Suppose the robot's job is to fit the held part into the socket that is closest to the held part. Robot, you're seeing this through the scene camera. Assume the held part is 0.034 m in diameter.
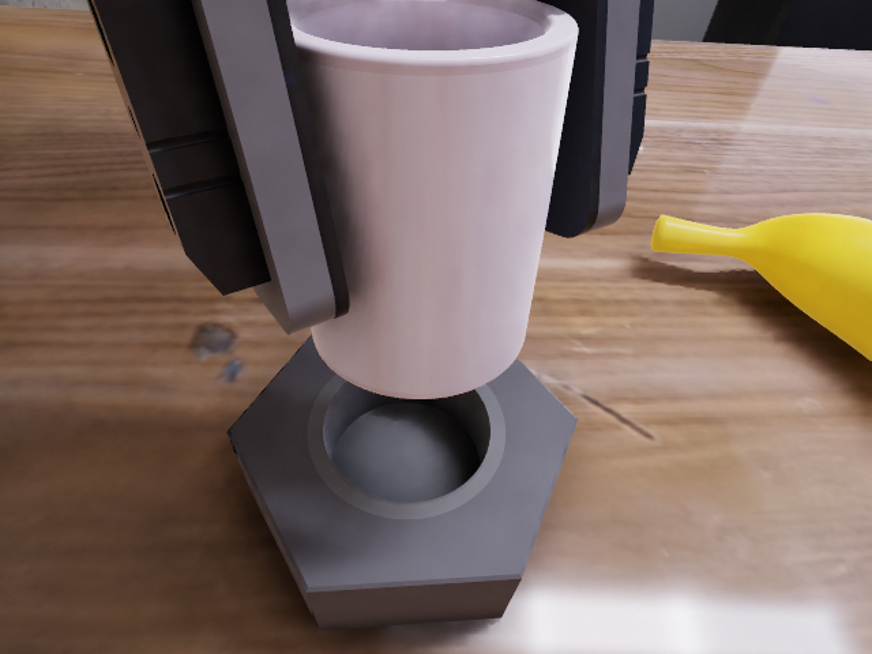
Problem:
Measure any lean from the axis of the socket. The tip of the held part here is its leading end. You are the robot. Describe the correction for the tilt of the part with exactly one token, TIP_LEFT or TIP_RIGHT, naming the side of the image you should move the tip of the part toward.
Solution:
TIP_LEFT
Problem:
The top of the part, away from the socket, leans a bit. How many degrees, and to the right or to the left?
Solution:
2° to the left
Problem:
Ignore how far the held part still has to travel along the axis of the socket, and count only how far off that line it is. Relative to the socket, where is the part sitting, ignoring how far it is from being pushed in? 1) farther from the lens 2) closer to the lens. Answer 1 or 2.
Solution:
2
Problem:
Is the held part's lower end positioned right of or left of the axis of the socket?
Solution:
right
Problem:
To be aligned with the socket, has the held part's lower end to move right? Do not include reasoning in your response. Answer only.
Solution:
no
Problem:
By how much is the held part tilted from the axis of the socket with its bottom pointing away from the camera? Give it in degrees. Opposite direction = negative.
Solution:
-6
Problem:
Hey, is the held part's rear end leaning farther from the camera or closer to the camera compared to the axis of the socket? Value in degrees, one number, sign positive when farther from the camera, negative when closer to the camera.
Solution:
6
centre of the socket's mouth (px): [407, 423]
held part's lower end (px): [419, 321]
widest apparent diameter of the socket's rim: 167 px
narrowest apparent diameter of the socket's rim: 143 px
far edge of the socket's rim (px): [411, 359]
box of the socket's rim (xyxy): [323, 359, 490, 503]
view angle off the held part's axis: 50°
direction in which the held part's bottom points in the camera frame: [-0.02, 0.76, 0.65]
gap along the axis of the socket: 0.0348 m
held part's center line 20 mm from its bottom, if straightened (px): [425, 219]
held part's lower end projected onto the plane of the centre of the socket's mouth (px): [413, 436]
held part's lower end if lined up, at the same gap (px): [412, 308]
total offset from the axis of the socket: 0.0032 m
